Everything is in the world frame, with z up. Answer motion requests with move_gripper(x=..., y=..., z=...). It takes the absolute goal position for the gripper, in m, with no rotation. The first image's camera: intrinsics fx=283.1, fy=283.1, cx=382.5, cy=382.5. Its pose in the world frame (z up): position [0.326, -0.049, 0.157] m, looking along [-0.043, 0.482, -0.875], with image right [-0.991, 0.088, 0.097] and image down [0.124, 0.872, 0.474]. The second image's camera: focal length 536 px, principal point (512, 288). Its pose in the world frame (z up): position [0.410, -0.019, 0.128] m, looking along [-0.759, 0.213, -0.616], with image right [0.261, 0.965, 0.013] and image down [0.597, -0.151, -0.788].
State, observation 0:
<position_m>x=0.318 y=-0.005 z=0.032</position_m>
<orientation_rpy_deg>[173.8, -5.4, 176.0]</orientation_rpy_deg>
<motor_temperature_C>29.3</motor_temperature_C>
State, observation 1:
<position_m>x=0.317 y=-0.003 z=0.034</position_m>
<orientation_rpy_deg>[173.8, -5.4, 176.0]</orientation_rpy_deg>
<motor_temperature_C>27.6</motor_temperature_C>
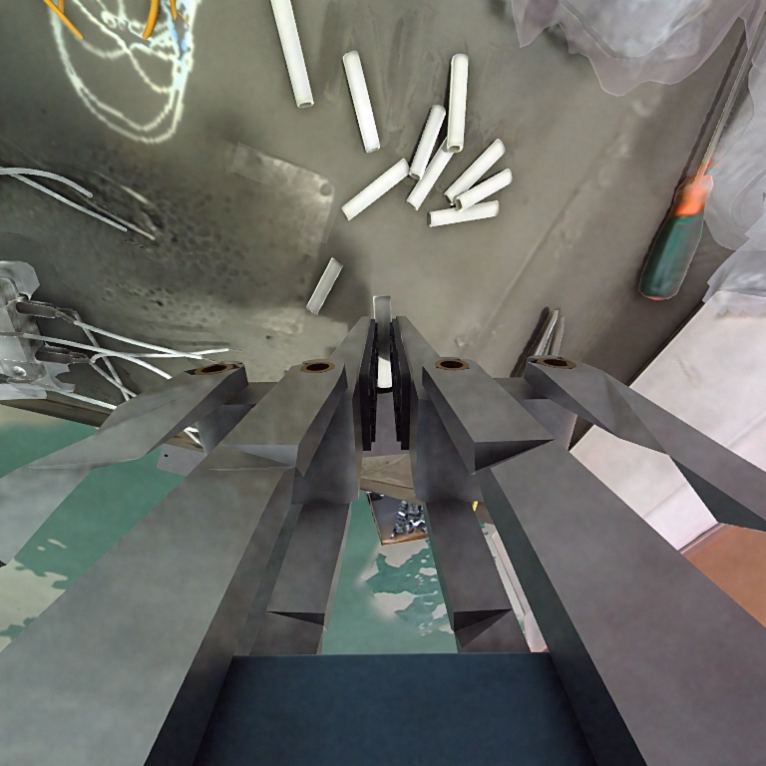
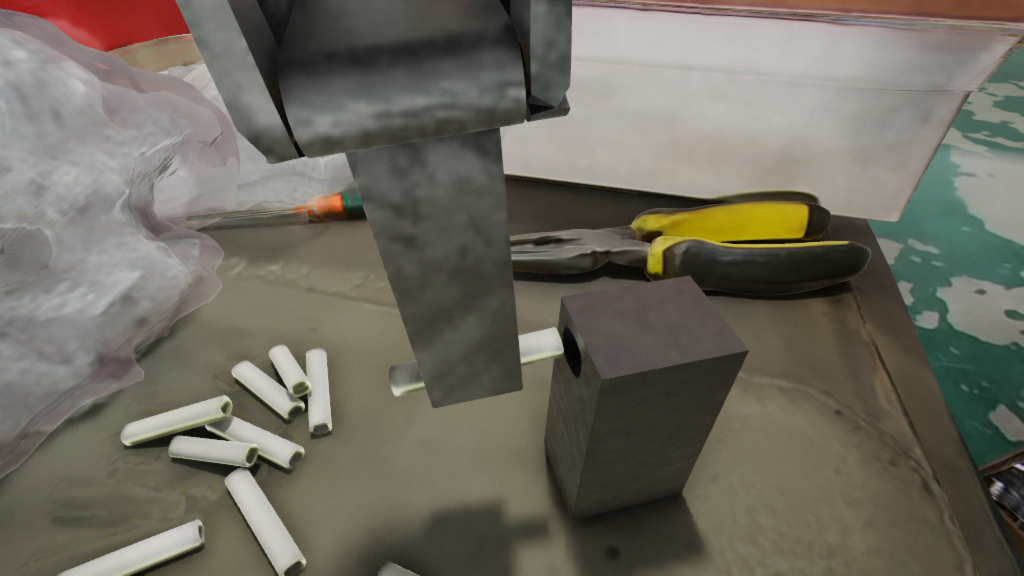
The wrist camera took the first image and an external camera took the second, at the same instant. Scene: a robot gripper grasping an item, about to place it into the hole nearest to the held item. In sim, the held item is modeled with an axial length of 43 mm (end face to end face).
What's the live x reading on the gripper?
0.317 m

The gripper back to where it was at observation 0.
move_gripper(x=0.318, y=-0.005, z=0.032)

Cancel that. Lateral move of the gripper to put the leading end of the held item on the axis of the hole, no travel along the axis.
move_gripper(x=0.317, y=-0.003, z=0.030)
